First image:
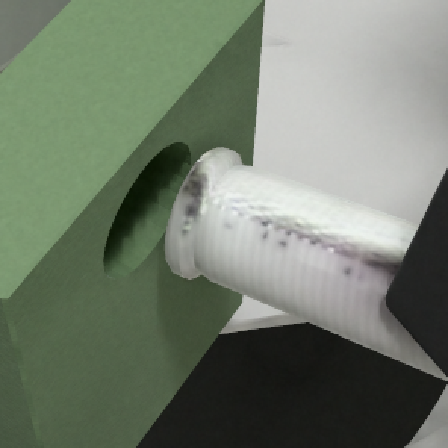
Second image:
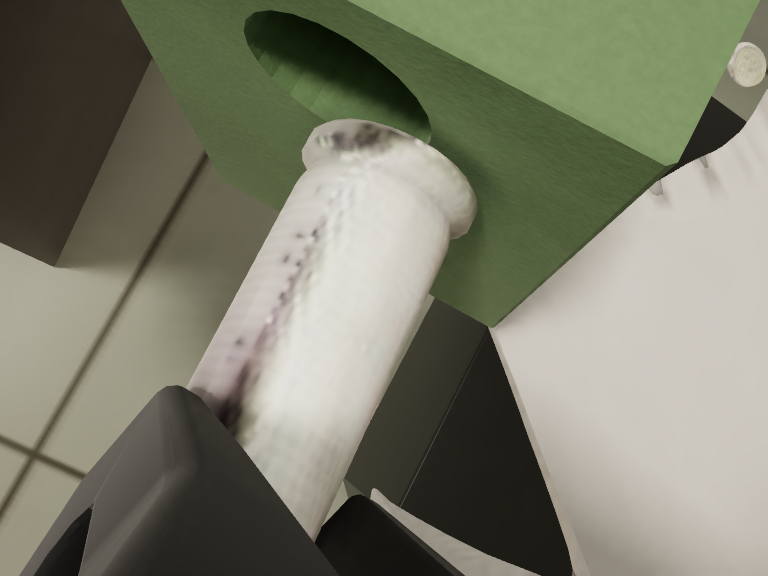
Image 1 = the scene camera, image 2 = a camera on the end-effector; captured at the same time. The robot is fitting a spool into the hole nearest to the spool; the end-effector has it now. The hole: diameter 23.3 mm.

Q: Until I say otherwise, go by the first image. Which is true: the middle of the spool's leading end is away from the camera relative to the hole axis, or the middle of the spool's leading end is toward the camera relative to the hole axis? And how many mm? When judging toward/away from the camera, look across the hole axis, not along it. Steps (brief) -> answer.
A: The first image: leading end at (195, 209), hole at (148, 211)
The second image: leading end at (395, 171), hole at (337, 86)
Let g be the gap along the axis, d the offset away from the first image's camera, and s the offset downward in the first image
s ≈ -3.7 mm
In the first image it looks 6.2 mm out along the axis: 0.94 g + 0.33 d = 6.2
In the second image it looks 10.9 mm across the axis (right is positive): 0.71 d - 0.71 s = 10.9
Solving: g = 2.5 mm, d = 11.7 mm
Answer: away, 11.7 mm
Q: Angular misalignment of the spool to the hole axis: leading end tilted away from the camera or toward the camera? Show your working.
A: If it were straight, the spool would be seen about 73° from end-on
It's seen about 71° from end-on
Its rear end leans 73 - 71 = 2° toward the camera, so its leading end points away from the camera
Answer: away
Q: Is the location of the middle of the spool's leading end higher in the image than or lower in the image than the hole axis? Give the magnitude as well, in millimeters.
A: higher, 3.7 mm
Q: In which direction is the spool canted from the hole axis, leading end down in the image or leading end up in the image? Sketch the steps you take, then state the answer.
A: Leading end at (195, 209)
30 mm back along its center line: (381, 280)
If it were straight, that would be at (372, 303)
The difference has a component of 25.4 px up in the image
At about 6.87 px/mm, that's 25.4 / 6.87 = 3.7 mm
Its rear end leans asin(3.7 / 30) = 7° that way, so its leading end points down in the image
Answer: down
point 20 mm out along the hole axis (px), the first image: (266, 276)
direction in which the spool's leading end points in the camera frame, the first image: [-0.80, -0.30, 0.52]
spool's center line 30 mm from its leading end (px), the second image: (284, 403)
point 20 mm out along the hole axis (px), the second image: (241, 241)
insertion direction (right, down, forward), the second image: [0.49, -0.85, 0.18]
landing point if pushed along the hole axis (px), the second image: (405, 153)
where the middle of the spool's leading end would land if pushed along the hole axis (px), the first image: (181, 202)
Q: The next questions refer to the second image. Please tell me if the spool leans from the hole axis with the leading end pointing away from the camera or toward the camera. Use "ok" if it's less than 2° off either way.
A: away
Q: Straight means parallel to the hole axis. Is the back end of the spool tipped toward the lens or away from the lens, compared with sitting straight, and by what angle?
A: Toward the lens, 6°
